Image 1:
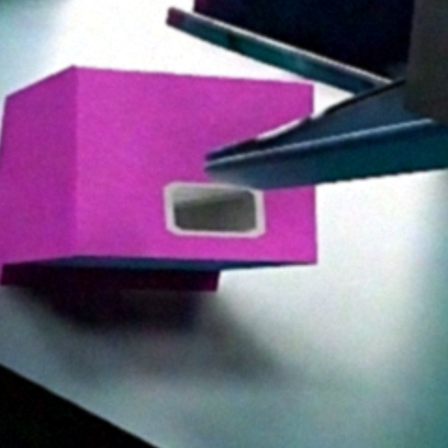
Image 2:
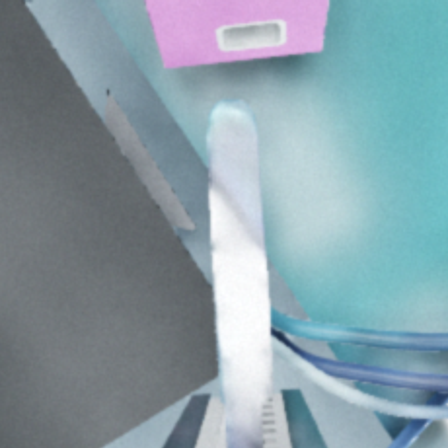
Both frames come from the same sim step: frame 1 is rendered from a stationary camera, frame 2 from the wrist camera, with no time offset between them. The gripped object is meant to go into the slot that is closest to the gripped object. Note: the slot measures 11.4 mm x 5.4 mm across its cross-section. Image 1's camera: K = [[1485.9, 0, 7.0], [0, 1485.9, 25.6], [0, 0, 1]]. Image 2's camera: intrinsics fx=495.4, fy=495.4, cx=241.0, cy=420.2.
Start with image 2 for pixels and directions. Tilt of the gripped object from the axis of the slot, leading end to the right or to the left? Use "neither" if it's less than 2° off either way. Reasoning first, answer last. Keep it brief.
Leading end at (230, 104)
50 mm back along its center line: (245, 366)
If it were straight, that would be at (248, 367)
The difference has a component of 2.8 px to the left
At about 5.26 px/mm, that's 2.8 / 5.26 = 0.5 mm
Its tail end leans asin(0.5 / 50) = 1° that way, so its leading end points to the right
Answer: neither
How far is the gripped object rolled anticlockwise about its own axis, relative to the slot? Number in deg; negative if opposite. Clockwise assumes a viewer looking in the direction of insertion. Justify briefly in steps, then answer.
Across its leading end, its midline runs from (210, 103) to (250, 104)
Matched to the slot, that would run from (210, 106) to (250, 102)
So it's rolled about 10° clockwise
Answer: -10
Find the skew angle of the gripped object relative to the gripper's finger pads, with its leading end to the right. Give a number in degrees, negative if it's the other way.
0
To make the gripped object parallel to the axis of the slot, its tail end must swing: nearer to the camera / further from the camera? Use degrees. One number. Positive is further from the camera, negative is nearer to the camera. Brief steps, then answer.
If it were straight, the gripped object would be seen about 58° from end-on
It's seen about 57° from end-on
Its tail end leans 58 - 57 = 1° nearer to the camera, so its leading end points further from the camera
Answer: 1
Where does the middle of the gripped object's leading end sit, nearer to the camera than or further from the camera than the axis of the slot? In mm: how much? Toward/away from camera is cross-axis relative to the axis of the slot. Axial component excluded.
3.1 mm nearer
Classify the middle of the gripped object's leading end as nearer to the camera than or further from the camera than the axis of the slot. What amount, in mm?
3.1 mm nearer
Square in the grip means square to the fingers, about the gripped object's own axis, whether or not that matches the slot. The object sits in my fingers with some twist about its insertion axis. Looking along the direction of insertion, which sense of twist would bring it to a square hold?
Counterclockwise
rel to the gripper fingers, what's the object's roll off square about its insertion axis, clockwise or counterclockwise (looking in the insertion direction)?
clockwise
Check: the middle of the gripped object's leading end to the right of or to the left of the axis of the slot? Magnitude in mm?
5.0 mm left
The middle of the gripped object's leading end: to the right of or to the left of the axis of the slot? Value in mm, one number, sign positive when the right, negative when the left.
-5.0
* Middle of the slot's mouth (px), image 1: (214, 209)
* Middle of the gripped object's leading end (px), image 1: (229, 171)
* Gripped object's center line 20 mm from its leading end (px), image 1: (313, 151)
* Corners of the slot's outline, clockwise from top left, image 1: (172, 186), (256, 190), (256, 233), (173, 229)
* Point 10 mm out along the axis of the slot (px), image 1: (251, 204)
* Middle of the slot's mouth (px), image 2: (251, 36)
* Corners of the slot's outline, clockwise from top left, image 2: (221, 28), (281, 21), (280, 43), (224, 49)
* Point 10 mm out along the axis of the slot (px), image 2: (255, 87)
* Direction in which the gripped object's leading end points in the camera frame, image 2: [-0.06, -1.00, 0.00]
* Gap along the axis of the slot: 14.7 mm
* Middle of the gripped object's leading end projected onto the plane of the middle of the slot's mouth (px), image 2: (225, 26)
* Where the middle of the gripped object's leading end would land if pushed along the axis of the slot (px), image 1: (178, 182)
